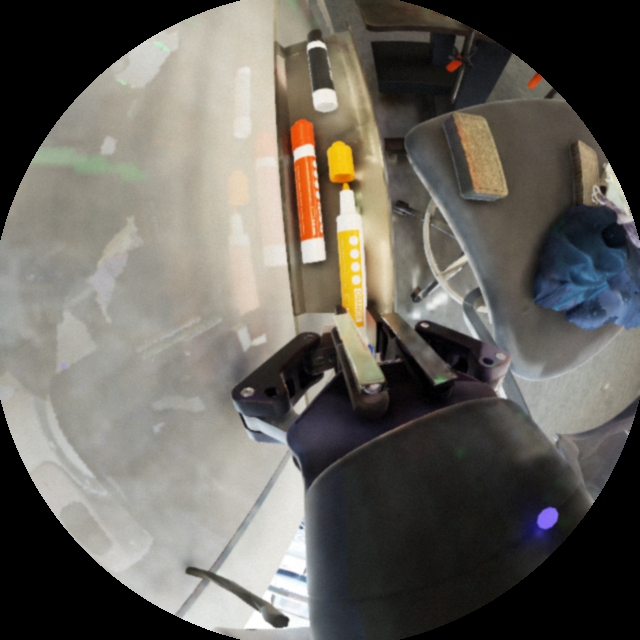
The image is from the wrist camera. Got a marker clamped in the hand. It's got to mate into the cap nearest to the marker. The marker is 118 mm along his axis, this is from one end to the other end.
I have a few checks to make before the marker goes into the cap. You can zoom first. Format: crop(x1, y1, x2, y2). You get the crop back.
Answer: crop(290, 140, 390, 240)
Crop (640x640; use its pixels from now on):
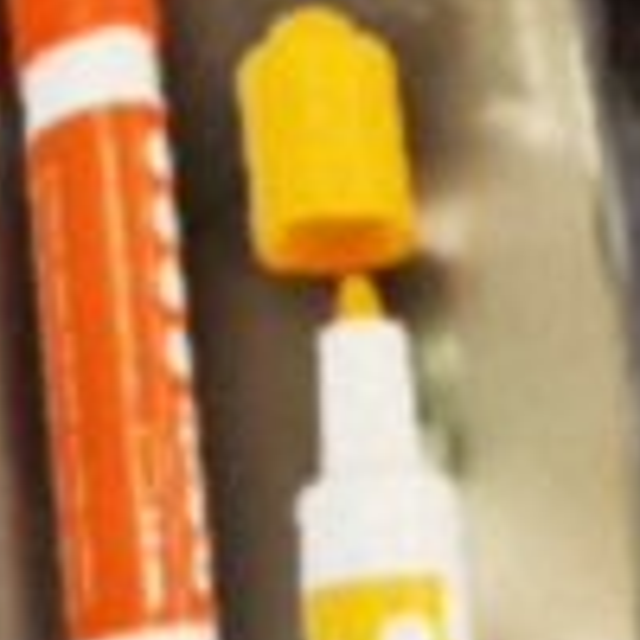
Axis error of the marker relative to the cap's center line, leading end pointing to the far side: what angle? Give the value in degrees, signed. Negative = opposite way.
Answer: -1
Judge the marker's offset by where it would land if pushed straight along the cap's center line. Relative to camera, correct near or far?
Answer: Far
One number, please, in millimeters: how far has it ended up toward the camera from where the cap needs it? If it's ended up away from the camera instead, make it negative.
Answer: +3 mm
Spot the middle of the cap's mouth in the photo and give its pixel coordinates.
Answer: (336,246)
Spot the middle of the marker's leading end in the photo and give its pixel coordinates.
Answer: (355,278)
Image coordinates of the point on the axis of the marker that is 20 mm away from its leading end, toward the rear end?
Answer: (375,446)
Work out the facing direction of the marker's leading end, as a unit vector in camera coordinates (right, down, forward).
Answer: [-0.09, -0.97, -0.21]
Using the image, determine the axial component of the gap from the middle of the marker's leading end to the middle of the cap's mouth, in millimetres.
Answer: 6 mm
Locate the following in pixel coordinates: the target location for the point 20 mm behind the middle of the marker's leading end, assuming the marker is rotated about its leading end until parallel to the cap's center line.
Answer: (375,445)
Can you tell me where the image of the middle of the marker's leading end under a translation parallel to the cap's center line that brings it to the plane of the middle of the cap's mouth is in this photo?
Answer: (350,233)
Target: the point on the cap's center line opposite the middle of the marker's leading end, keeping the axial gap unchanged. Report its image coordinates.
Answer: (341,290)
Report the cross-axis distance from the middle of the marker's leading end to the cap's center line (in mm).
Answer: 4 mm
